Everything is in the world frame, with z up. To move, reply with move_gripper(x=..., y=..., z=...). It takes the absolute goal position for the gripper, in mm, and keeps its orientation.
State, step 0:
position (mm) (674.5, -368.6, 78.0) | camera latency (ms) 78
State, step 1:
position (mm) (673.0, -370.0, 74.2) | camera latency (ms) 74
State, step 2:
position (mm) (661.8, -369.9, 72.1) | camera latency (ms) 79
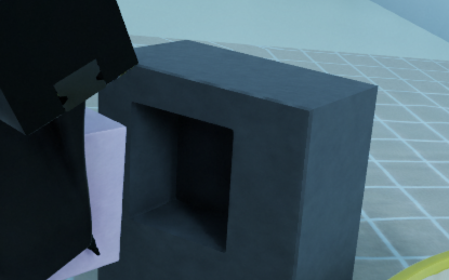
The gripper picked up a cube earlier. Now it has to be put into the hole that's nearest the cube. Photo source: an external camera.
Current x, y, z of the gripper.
(661.8, -369.9, 72.1)
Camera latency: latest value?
79 ms
